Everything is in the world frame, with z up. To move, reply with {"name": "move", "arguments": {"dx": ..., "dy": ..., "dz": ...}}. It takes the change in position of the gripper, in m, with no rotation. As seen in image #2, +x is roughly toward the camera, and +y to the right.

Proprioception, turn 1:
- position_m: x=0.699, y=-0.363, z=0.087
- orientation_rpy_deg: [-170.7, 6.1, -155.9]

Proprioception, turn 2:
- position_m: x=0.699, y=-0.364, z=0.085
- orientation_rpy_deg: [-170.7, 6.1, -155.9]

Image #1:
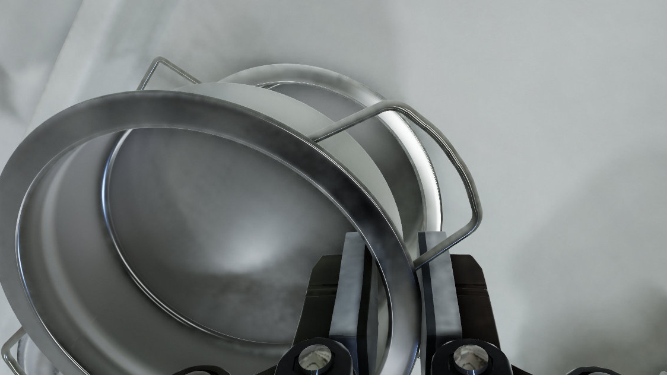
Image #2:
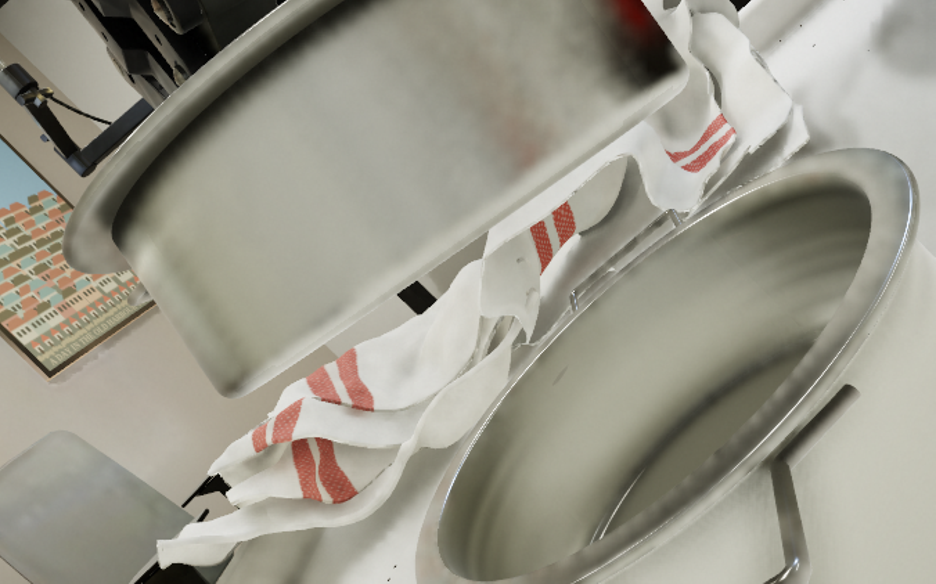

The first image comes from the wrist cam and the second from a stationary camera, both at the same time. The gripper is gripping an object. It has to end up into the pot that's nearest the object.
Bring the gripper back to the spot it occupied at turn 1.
{"name": "move", "arguments": {"dx": 0.000, "dy": 0.001, "dz": 0.002}}

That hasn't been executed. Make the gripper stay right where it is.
{"name": "move", "arguments": {"dx": 0.000, "dy": 0.000, "dz": 0.000}}

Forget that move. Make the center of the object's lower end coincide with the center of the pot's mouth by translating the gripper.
{"name": "move", "arguments": {"dx": -0.005, "dy": 0.006, "dz": -0.033}}
